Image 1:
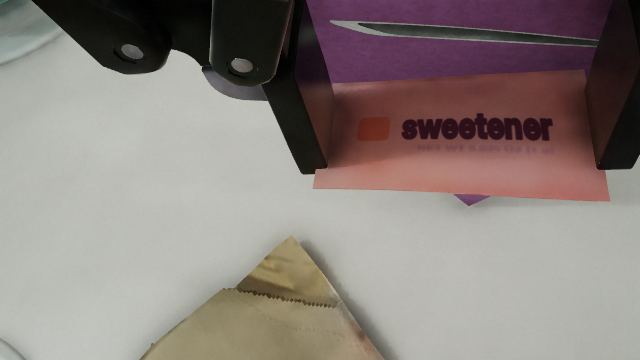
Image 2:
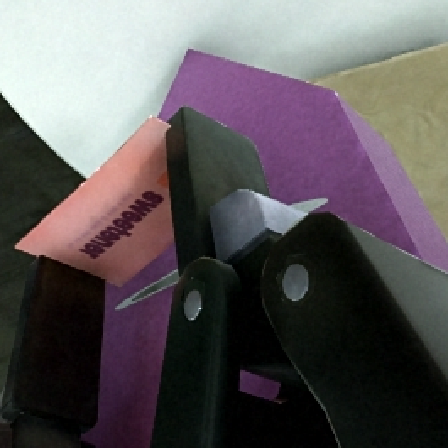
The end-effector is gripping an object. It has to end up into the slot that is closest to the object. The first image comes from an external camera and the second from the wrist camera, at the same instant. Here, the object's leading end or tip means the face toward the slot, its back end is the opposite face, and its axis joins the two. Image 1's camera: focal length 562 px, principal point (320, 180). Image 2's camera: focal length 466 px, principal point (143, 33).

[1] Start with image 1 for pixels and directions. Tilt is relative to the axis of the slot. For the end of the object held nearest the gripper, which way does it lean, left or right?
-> right
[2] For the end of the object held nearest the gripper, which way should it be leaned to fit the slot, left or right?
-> left
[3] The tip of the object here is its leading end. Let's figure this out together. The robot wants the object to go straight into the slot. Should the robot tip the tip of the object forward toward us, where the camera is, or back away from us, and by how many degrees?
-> Forward toward us, 4 degrees.
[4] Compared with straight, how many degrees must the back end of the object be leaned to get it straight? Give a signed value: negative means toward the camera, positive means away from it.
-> +4°
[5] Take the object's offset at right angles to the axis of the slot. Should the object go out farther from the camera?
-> Yes
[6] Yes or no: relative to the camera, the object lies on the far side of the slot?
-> No
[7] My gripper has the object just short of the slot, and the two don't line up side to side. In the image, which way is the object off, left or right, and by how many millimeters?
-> Left, 4.3 mm
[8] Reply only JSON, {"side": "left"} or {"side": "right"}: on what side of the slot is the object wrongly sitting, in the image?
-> {"side": "left"}
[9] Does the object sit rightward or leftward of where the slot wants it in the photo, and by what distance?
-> Leftward, 4.3 mm
